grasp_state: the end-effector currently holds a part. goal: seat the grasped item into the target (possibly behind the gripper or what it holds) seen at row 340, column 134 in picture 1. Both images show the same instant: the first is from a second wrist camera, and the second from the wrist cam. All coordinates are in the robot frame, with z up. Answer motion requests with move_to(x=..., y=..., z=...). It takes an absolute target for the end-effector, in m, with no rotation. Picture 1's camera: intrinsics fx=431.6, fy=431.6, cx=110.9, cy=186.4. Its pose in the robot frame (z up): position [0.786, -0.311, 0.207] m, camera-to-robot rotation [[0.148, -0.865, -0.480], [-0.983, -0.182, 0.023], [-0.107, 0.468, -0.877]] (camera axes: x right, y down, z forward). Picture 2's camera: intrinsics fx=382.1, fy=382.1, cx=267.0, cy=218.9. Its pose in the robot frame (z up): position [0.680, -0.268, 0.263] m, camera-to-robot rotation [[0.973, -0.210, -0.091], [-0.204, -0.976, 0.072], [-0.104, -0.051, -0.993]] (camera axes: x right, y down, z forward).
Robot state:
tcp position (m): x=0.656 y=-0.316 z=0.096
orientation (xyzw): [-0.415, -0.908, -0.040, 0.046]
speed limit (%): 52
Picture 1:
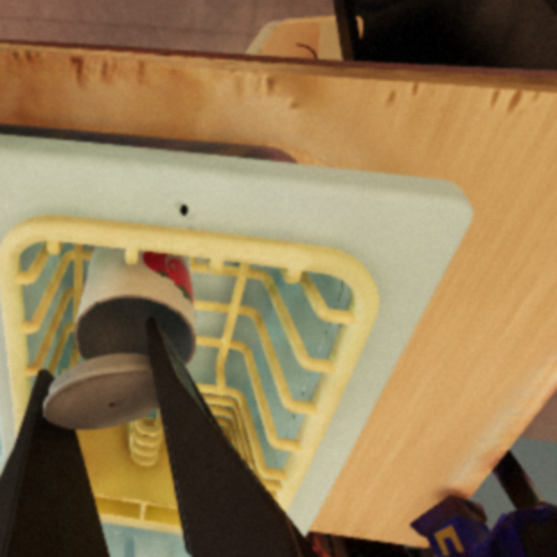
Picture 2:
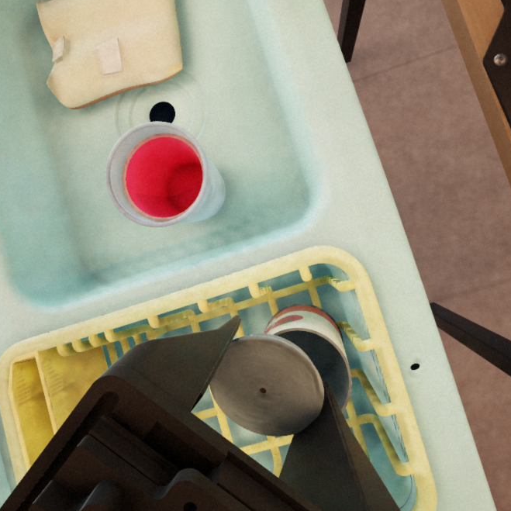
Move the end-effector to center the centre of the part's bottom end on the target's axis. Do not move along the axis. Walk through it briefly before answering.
Now at x=0.656 y=-0.316 z=0.096
Move by x=0.011 y=-0.007 z=0.000
x: 0.656 + 0.011 = 0.667
y: -0.316 - 0.007 = -0.323
z: 0.096 + 0.000 = 0.096
So: move_to(x=0.667, y=-0.323, z=0.096)
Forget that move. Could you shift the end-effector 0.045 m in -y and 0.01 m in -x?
move_to(x=0.646, y=-0.361, z=0.096)
